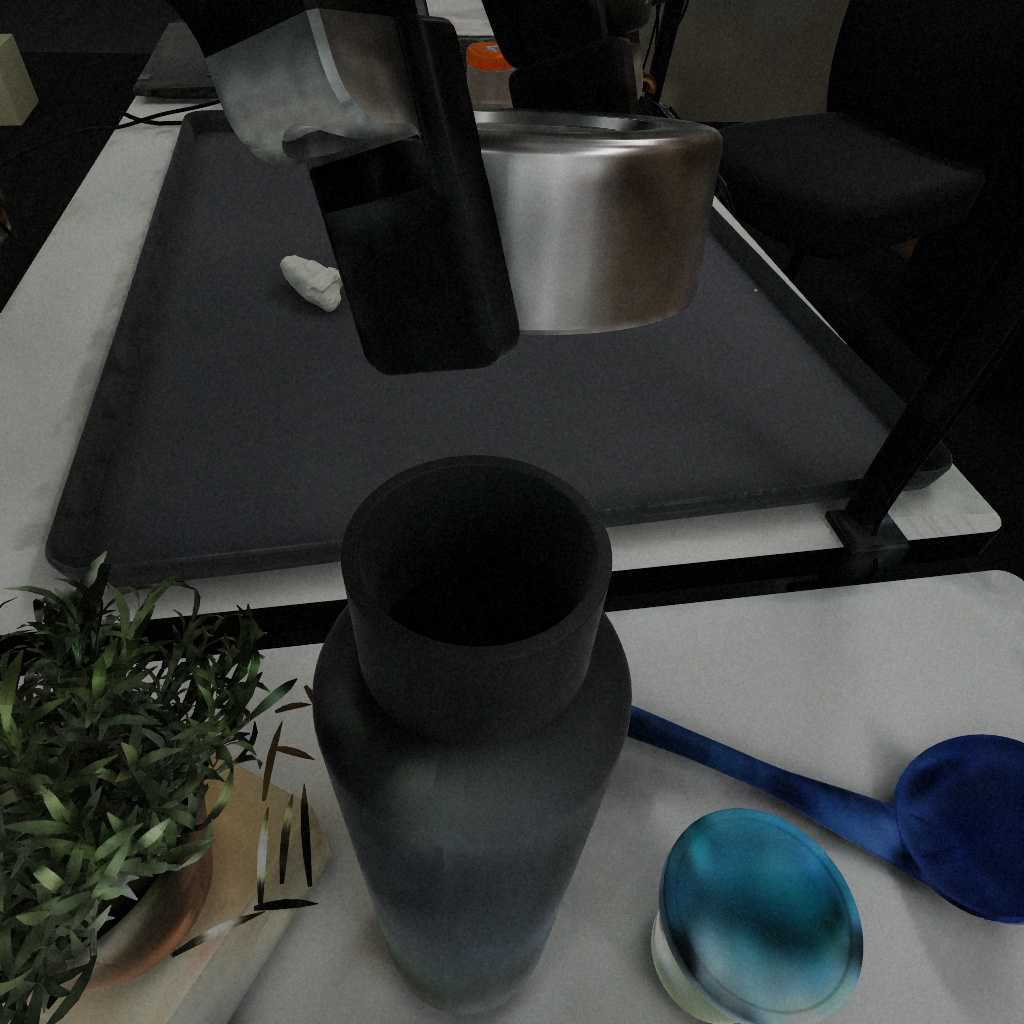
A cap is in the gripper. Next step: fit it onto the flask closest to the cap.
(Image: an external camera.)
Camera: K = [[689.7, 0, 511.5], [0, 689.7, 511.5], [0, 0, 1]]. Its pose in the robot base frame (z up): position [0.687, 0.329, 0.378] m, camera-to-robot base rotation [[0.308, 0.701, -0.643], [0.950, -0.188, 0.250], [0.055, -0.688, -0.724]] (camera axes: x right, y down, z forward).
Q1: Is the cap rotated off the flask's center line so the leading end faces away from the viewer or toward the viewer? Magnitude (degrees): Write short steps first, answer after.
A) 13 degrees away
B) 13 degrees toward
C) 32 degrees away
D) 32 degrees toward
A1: If it were straight, the cap would be seen about 62° from end-on
It's seen about 75° from end-on
Its back end leans 75 - 62 = 13° away from the viewer, so its leading end points toward the viewer
Final answer: B
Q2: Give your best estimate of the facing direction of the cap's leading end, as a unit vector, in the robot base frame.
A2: [0.22, -0.05, -0.97]
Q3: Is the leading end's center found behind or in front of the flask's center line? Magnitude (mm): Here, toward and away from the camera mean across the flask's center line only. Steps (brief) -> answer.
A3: Leading end at (525, 280), flask at (478, 544)
Gap along the axis ≈ 36.6 mm
Pushed straight on, it lands at (513, 446)
Its miss has a component of 99.4 px away from the viewer
Scale that way ≈ 3.67 px/mm
Offset = 99.4 / 3.67 = 27.1 mm
Final answer: behind, 27.1 mm
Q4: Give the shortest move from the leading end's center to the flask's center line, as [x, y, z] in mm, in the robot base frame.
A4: [23.7, -14.2, 0.0]
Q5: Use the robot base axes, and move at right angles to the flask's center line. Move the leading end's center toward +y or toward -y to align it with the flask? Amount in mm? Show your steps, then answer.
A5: Move to the right ≈ -5.6 mm, along [0.33, 0.94, 0.00]
Move away from the viewer ≈ -27.1 mm, along [-0.94, 0.33, 0.00]
y: -5.6 × 0.94 + -27.1 × 0.33 = -14.2 mm
Final answer: -y, 14.2 mm
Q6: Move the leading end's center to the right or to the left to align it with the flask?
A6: left
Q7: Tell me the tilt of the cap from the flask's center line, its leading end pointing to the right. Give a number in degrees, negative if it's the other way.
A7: +2
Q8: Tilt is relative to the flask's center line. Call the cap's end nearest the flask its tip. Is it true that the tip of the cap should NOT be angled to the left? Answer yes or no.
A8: no
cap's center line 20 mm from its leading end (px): (530, 145)
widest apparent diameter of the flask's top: 273 px
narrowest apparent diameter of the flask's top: 208 px
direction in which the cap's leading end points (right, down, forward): [-0.03, 0.83, 0.55]
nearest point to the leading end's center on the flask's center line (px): (483, 373)
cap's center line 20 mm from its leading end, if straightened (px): (534, 152)
